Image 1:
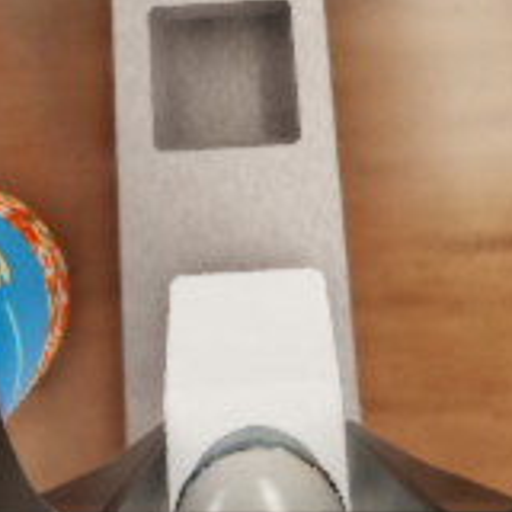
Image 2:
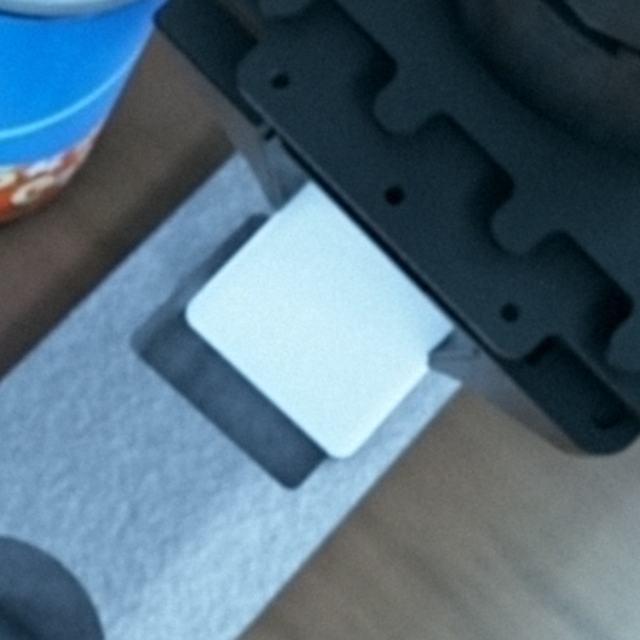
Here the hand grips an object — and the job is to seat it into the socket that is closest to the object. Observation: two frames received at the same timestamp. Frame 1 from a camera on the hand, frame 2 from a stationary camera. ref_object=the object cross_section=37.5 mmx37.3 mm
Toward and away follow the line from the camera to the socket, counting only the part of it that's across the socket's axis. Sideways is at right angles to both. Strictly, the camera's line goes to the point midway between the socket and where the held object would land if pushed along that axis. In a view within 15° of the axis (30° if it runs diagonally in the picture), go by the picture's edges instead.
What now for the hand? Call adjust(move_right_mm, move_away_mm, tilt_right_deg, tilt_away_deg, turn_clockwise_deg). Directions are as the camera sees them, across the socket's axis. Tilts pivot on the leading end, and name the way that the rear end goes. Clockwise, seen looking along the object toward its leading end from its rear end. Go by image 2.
adjust(-3.8, -8.8, -1, 4, 0)

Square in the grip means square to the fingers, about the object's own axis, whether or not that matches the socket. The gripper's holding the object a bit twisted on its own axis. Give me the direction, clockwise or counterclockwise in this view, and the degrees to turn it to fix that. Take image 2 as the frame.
Clockwise, 3°

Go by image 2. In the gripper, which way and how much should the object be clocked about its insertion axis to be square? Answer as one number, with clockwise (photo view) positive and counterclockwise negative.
3°
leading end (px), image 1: (251, 349)
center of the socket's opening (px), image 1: (241, 385)
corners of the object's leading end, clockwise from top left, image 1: (171, 275), (321, 265), (334, 425), (180, 434)
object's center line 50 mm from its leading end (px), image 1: (257, 473)
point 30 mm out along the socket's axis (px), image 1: (237, 444)
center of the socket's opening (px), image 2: (274, 348)
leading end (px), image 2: (325, 320)
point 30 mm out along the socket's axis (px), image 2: (331, 274)
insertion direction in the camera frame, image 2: [-0.26, 0.41, 0.87]
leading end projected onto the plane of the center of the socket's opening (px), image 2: (319, 327)
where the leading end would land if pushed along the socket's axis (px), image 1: (251, 344)

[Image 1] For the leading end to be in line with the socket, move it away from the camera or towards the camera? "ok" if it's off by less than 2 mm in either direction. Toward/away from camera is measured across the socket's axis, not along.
away
